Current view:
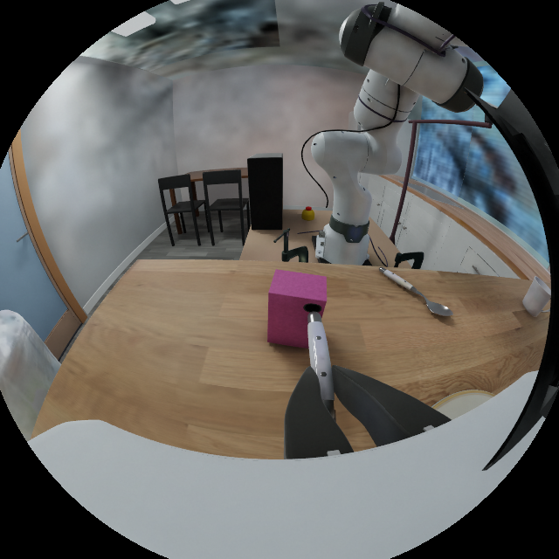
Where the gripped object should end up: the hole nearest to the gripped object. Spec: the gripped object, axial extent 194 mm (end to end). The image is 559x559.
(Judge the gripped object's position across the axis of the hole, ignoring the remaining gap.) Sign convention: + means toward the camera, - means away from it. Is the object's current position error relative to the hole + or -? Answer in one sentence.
The error is +.

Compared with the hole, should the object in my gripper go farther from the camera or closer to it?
It should go farther from the camera.

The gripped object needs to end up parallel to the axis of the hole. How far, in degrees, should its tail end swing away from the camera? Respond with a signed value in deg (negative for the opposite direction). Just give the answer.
1

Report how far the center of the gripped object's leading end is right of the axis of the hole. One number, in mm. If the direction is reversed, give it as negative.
1.1

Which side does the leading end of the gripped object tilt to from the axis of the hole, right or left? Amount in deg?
left, 9°

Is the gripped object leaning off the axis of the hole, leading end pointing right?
no

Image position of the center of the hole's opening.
(312, 308)

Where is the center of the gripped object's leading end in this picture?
(313, 312)

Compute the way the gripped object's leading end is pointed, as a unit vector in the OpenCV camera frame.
[0.01, -0.59, 0.81]

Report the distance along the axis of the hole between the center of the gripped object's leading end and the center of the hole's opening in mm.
10.3 mm

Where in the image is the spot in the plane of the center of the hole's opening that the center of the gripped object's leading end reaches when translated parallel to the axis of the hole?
(313, 304)
